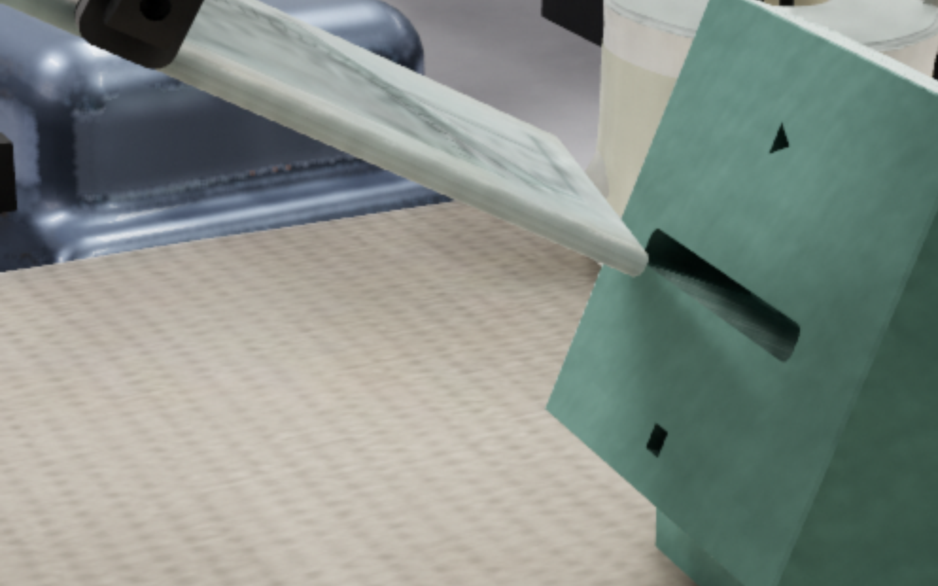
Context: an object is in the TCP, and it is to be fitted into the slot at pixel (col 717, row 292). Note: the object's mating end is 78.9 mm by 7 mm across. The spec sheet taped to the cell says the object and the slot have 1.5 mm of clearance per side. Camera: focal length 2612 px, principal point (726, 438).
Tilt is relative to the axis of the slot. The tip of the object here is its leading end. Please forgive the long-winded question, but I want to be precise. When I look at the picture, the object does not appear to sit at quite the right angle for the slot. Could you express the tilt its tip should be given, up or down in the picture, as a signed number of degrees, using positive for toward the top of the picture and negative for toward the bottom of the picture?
+6°
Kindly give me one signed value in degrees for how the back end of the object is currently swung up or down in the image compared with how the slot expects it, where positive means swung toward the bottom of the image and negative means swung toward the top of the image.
-6°
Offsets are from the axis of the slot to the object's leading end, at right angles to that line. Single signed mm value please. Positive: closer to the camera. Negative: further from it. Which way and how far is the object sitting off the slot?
-23.3
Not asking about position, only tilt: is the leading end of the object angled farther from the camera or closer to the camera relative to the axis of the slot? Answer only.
closer
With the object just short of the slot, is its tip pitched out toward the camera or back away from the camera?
Out toward the camera
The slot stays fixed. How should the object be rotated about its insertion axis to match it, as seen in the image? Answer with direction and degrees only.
counterclockwise 8 degrees
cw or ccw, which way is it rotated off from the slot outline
cw
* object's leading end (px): (599, 206)
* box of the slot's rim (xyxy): [640, 225, 803, 365]
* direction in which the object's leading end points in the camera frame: [0.79, 0.32, 0.52]
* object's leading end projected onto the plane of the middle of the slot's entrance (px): (685, 233)
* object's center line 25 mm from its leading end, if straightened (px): (515, 179)
